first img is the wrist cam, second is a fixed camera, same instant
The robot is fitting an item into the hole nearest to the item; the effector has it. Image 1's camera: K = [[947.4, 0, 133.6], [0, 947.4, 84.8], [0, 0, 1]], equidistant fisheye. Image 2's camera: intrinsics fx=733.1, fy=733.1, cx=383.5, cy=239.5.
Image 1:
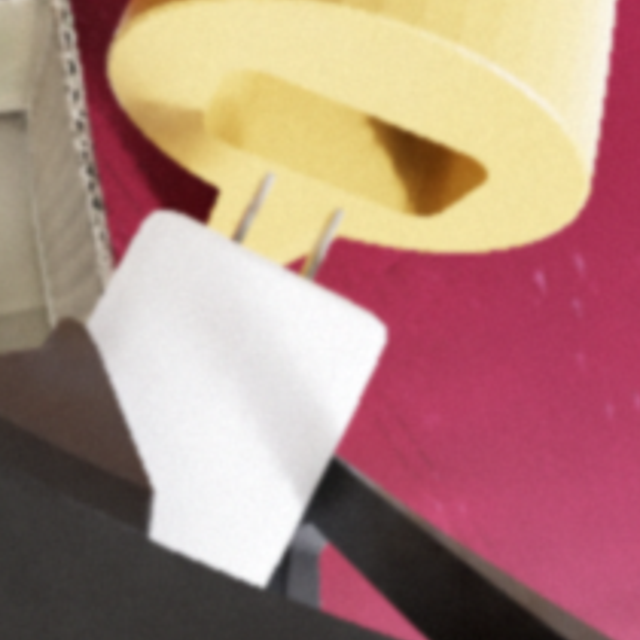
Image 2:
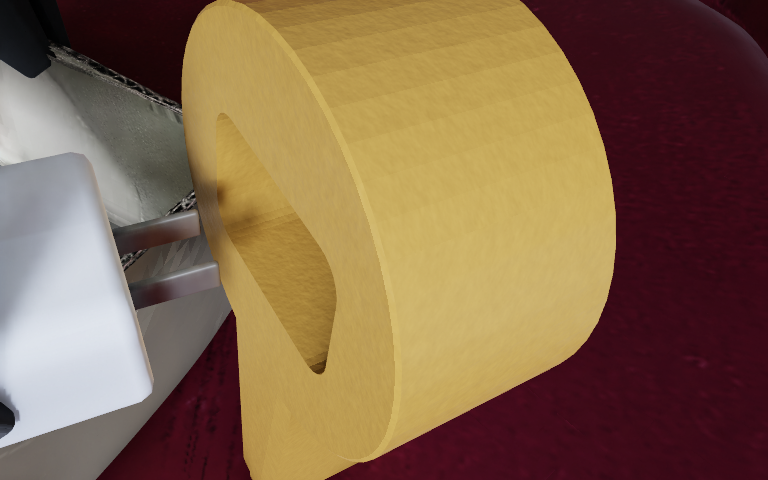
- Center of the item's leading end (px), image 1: [302, 194]
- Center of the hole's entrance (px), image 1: [340, 149]
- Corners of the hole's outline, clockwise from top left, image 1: [231, 58], [503, 169], [426, 223], [195, 131]
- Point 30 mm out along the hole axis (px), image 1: [286, 317]
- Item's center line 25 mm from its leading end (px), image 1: [234, 331]
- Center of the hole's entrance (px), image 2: [268, 242]
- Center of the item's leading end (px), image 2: [209, 246]
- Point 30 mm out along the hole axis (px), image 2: [98, 298]
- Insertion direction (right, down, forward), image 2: [0.84, -0.30, 0.46]
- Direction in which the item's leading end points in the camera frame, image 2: [0.90, -0.26, 0.34]
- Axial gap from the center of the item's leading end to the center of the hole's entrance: 9.6 mm
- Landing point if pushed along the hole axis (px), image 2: [259, 230]
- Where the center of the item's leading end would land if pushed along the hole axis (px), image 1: [319, 142]
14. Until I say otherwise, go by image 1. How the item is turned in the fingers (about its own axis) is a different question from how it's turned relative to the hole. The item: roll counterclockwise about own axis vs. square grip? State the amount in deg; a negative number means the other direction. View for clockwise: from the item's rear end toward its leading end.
12
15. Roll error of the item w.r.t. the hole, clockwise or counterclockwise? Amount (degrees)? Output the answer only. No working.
0°
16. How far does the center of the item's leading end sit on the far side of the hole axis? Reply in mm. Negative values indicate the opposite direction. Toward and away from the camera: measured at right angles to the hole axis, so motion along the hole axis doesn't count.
-0.3
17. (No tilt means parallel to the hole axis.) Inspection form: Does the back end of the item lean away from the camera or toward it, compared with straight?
The back end leans 2° away from the camera.
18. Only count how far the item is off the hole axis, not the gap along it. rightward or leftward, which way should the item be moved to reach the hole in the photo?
rightward
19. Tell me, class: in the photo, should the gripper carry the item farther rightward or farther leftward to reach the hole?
It should carry it farther rightward.
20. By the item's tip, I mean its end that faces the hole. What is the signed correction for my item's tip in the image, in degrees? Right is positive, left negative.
-7°
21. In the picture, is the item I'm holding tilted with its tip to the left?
No
